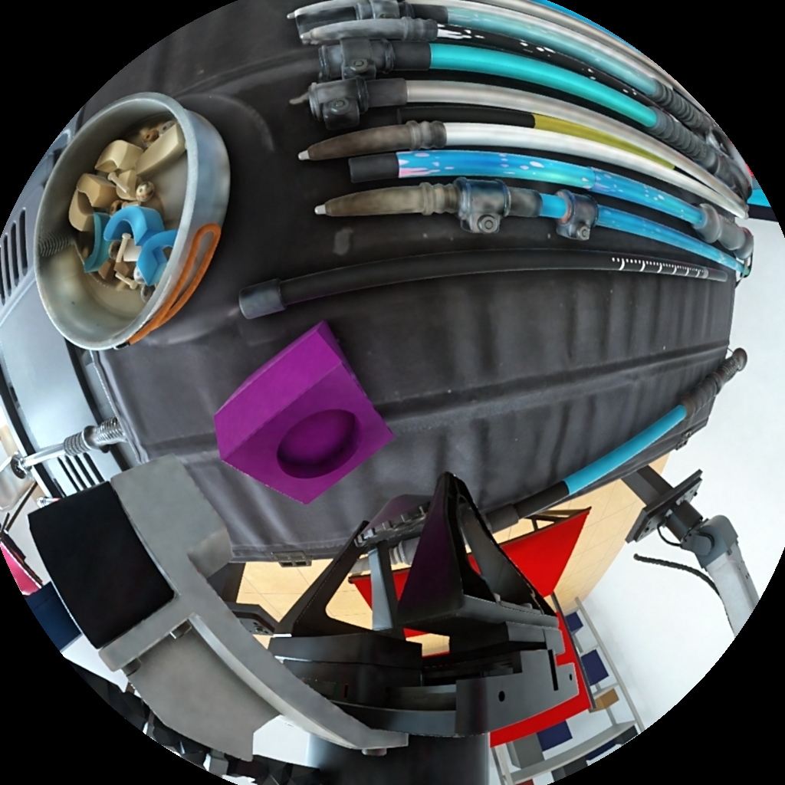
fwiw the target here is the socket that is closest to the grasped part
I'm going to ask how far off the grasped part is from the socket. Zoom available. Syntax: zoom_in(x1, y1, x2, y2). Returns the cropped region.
zoom_in(200, 330, 450, 580)
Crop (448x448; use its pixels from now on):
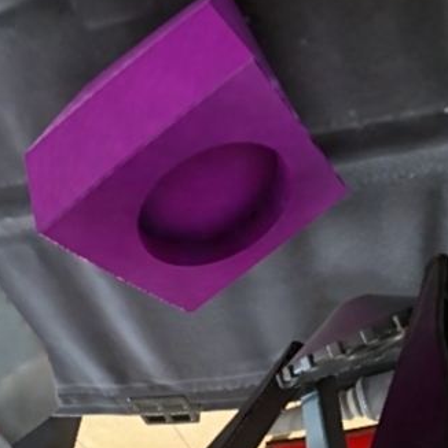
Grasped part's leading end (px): (354, 302)
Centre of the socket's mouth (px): (218, 210)
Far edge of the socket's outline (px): (246, 248)
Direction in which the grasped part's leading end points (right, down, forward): [-0.39, -0.77, 0.51]
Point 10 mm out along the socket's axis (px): (233, 237)
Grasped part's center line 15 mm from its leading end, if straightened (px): (385, 344)
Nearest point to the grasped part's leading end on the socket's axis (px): (271, 300)
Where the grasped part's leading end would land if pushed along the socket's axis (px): (299, 226)

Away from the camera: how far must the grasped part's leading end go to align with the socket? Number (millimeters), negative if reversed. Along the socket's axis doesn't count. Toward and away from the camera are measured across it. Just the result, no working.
-27

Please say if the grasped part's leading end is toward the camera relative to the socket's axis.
No

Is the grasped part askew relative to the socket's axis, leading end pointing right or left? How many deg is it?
Right, 11°

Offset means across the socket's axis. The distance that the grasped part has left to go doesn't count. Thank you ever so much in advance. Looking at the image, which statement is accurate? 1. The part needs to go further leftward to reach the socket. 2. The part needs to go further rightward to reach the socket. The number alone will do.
1

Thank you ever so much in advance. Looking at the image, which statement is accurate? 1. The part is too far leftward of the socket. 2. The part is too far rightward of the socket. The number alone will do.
2

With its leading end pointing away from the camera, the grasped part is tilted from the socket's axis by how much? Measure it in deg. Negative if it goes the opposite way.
-12

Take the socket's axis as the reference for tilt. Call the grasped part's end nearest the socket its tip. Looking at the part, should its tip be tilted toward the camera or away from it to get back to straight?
away
